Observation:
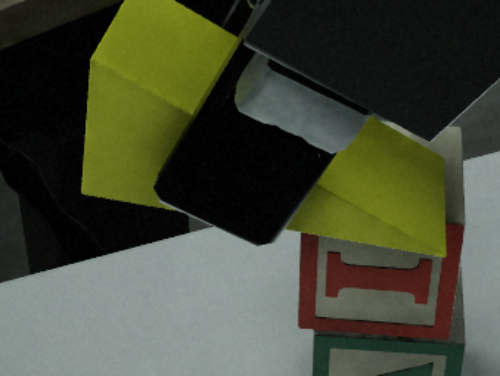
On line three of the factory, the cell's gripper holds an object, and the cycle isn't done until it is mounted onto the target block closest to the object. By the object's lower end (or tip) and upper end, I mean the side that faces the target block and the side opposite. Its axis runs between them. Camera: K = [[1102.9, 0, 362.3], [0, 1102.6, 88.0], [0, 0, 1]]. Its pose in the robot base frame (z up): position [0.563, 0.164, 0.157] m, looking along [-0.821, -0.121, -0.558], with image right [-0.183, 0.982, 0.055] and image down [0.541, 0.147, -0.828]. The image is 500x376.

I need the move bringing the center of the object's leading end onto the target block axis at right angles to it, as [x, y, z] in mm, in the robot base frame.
[-16.5, 17.5, 0.0]

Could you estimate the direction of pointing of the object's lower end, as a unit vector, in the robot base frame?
[0.08, -0.10, -0.99]

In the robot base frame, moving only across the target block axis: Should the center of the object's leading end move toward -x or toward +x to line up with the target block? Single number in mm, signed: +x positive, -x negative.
-16.5

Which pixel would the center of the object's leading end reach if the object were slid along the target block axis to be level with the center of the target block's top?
(275, 206)

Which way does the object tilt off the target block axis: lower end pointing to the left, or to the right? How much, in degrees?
6° left

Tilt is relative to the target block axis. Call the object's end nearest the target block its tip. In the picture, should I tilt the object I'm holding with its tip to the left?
No

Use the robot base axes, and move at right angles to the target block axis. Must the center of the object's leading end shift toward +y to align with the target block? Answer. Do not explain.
Yes

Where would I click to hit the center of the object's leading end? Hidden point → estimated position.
(275, 176)

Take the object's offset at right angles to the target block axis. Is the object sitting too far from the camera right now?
No

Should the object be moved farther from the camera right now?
Yes

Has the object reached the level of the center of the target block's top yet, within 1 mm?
No

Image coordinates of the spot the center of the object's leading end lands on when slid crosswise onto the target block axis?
(388, 137)

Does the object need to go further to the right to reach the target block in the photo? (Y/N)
Y

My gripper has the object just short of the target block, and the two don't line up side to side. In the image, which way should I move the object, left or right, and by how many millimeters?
Right, 20.1 mm

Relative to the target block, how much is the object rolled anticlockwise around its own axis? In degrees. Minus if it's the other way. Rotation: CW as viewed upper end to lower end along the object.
-1

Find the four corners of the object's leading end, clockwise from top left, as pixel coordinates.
(125, 102), (445, 159), (445, 259), (79, 195)

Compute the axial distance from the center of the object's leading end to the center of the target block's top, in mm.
6.9

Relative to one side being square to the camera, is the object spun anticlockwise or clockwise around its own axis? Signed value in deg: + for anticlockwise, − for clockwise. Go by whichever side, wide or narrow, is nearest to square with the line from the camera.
-2

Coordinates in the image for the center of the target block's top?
(386, 166)

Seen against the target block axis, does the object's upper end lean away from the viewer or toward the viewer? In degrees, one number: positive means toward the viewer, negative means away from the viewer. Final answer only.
-4

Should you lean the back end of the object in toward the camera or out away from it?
toward

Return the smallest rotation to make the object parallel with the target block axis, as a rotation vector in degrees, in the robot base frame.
[6, 5, 0]
